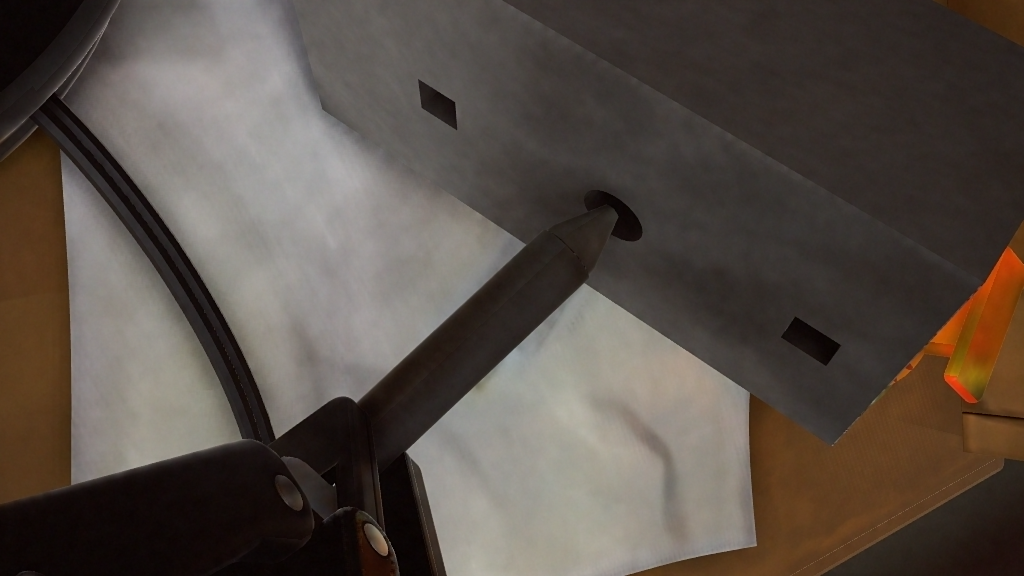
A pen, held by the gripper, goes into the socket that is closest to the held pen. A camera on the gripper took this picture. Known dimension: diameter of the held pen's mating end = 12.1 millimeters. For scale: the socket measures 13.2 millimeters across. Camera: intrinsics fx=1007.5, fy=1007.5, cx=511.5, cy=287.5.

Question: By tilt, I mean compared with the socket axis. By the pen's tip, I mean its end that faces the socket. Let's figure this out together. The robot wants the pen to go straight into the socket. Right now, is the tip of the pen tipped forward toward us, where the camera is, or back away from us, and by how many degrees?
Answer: Forward toward us, 12.7 degrees.

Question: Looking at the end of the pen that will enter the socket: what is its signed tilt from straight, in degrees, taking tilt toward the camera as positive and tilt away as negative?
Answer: 12.7°

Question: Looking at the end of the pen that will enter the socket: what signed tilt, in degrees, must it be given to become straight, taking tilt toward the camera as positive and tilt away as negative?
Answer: -12.7°

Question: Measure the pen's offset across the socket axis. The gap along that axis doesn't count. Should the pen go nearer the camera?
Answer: No

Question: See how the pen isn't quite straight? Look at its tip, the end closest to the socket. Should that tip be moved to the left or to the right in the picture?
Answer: Left
